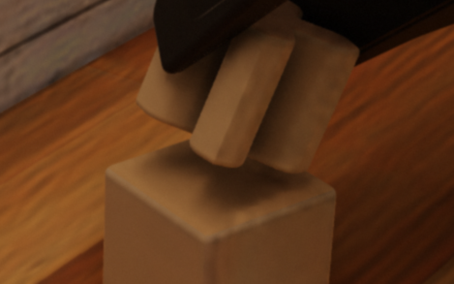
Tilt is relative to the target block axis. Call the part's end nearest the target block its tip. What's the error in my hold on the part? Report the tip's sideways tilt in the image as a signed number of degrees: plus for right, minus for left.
-19°

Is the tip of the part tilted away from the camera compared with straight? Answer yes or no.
no
